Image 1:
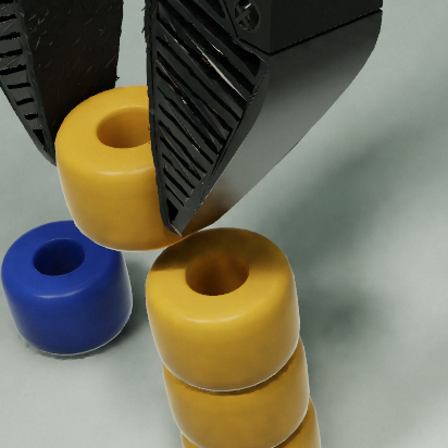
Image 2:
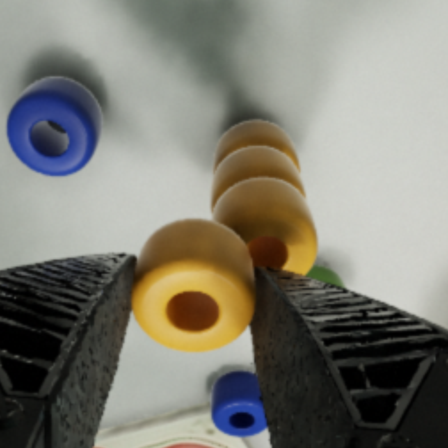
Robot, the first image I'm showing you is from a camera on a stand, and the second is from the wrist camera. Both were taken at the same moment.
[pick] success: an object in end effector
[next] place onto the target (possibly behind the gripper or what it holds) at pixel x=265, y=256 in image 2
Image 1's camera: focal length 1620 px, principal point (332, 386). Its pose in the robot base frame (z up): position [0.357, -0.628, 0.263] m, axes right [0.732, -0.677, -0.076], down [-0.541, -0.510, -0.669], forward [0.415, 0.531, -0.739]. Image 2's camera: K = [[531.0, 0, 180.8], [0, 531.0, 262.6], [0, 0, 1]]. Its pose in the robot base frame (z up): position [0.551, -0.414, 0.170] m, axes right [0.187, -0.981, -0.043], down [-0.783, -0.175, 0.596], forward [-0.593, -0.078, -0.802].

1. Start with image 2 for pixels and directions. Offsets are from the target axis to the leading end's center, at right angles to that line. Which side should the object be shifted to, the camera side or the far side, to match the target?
The far side, 3.8 mm.

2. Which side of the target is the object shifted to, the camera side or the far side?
The camera side, 3.8 mm.

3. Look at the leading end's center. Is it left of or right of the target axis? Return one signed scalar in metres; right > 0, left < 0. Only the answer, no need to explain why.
-0.0176

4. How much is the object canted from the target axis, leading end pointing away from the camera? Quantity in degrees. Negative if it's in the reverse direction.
1
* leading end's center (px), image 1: (145, 208)
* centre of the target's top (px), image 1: (216, 272)
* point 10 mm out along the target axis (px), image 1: (209, 231)
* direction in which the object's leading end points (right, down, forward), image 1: [0.07, 0.68, 0.73]
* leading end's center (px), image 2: (194, 261)
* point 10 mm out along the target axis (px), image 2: (268, 280)
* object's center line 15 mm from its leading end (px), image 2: (193, 300)
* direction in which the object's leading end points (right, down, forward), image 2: [0.05, -0.59, 0.81]
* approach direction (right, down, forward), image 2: [0.04, -0.60, 0.80]
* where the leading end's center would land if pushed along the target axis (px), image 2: (195, 247)
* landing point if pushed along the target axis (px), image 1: (150, 230)

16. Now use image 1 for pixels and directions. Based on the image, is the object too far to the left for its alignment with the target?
Yes

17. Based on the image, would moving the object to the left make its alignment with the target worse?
Yes
